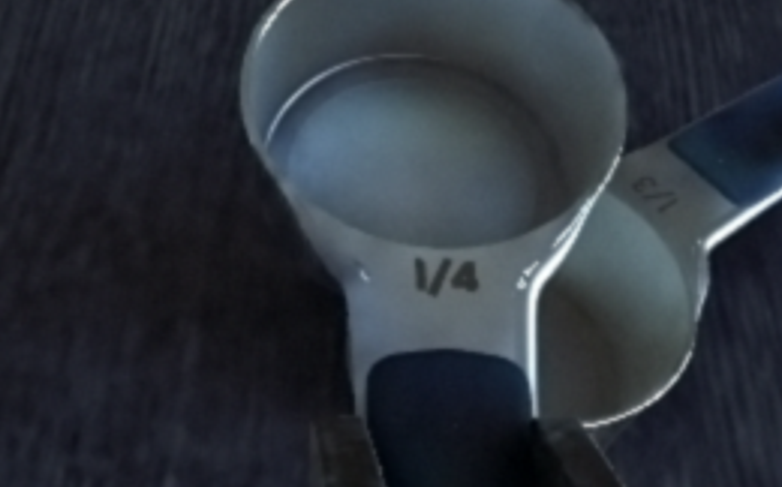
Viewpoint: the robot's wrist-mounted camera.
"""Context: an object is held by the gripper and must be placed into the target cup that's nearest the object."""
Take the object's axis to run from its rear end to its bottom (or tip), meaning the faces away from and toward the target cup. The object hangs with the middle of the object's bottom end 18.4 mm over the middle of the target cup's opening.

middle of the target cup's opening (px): [523, 279]
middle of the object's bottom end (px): [411, 180]
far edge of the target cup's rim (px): [556, 167]
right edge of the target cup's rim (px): [688, 333]
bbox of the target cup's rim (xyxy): [357, 158, 688, 419]
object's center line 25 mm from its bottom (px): [434, 88]
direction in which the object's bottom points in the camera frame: [-0.02, 0.41, 0.91]
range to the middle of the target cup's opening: 23.2 cm
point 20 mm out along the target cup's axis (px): [554, 205]
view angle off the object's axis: 35°
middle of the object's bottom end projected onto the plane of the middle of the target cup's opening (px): [392, 249]
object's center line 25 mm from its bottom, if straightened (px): [442, 69]
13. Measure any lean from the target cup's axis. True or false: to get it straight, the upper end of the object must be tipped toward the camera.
False
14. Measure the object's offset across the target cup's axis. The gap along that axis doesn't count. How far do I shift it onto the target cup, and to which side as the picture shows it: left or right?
24.7 mm to the right
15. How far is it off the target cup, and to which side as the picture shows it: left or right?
24.7 mm to the left
